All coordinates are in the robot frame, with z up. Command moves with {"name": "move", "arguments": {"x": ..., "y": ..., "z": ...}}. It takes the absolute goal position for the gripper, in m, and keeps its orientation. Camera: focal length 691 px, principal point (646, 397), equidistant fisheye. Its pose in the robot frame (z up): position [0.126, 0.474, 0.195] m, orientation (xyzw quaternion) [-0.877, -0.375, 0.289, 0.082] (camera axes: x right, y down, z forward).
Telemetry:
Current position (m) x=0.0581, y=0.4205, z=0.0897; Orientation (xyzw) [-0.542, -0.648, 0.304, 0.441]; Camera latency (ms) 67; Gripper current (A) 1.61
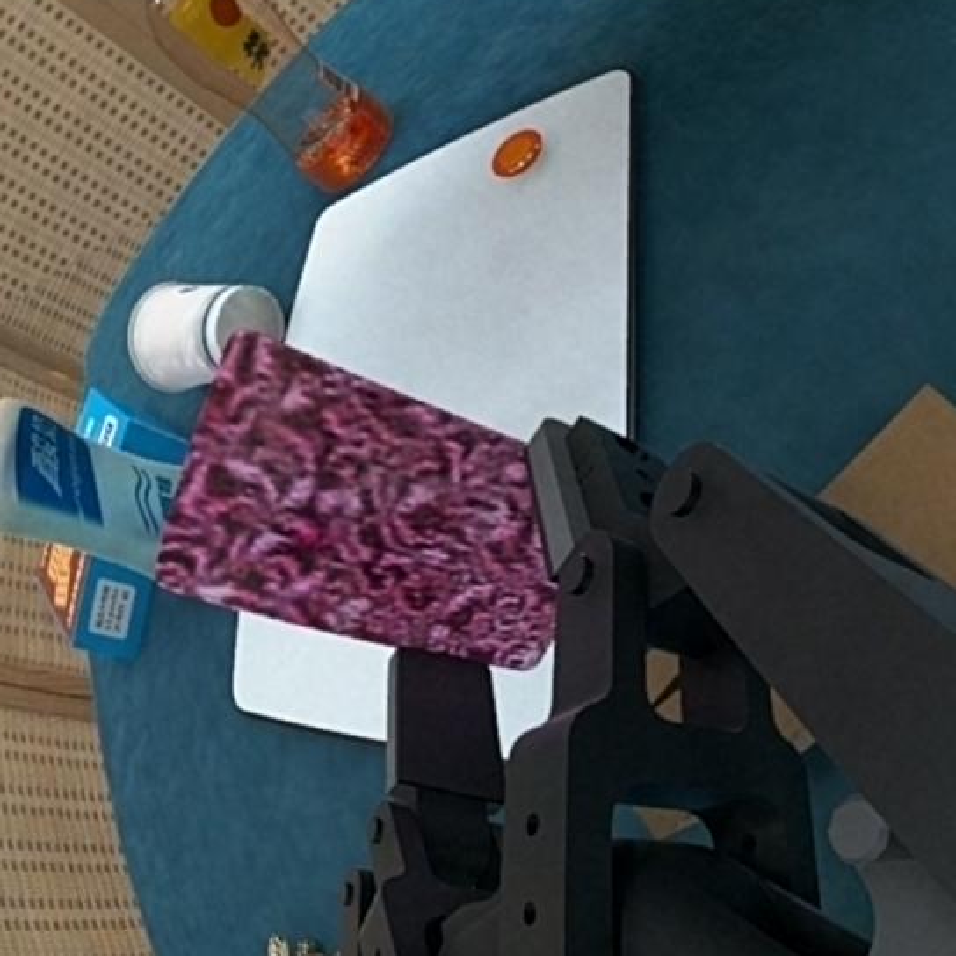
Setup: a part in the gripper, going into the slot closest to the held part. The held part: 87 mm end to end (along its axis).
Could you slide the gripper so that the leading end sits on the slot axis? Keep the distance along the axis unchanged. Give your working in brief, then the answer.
Now at x=0.0581, y=0.4205, z=0.0897
Move by x=0.0233, y=0.0155, z=0.0000
x: 0.0581 + 0.0233 = 0.0814
y: 0.4205 + 0.0155 = 0.4360
z: 0.0897 + 0.0000 = 0.0897
Final answer: {"name": "move", "arguments": {"x": 0.0814, "y": 0.4360, "z": 0.0897}}
